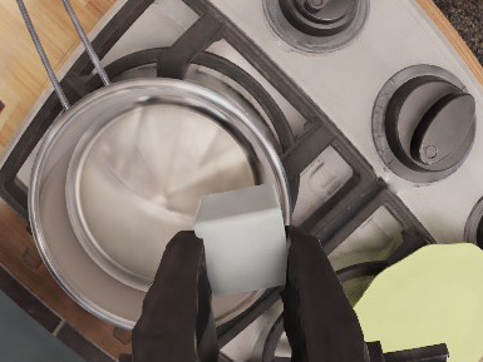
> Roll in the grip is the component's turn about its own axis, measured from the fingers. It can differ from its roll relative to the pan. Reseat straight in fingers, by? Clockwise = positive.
+9°
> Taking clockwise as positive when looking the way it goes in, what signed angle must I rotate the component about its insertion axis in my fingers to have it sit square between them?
9°
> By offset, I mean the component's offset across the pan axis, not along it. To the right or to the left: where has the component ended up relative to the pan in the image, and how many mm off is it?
To the right, 30.0 mm
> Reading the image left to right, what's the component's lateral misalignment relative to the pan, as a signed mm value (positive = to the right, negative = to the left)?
+30.0 mm
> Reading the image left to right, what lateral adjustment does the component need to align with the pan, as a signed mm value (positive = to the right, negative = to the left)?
-30.0 mm
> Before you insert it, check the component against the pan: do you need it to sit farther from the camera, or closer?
Farther
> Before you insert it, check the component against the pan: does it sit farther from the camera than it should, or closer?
Closer
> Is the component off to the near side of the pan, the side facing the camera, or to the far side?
near
